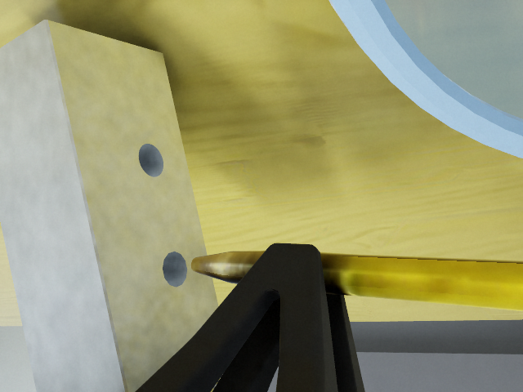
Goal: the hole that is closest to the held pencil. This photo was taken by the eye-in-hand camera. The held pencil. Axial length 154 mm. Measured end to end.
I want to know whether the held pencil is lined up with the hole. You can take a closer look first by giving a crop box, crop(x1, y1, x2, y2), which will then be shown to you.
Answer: crop(130, 180, 280, 330)
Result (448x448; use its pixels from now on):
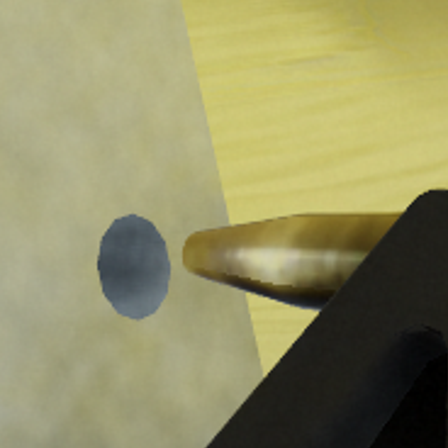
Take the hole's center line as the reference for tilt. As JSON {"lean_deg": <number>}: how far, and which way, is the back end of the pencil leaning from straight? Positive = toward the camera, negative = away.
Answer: {"lean_deg": 4.9}
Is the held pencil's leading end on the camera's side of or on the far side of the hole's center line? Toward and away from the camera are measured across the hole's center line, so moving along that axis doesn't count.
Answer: Camera's side
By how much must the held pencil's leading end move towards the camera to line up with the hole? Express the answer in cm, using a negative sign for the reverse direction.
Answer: -0.39
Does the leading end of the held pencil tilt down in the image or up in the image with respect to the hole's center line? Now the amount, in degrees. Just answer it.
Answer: Up, 9.2°
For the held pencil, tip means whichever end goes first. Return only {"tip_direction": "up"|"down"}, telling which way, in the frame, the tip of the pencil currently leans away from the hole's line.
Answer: {"tip_direction": "up"}
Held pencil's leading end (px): (197, 253)
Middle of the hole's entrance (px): (135, 266)
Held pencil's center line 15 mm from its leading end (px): (303, 260)
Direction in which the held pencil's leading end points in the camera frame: [-0.82, 0.04, 0.57]
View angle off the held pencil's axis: 47.0°
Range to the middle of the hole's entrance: 15.9 cm
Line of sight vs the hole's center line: 48.5°
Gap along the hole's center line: 1.27 cm
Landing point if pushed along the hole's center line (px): (112, 266)
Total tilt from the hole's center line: 10.4°
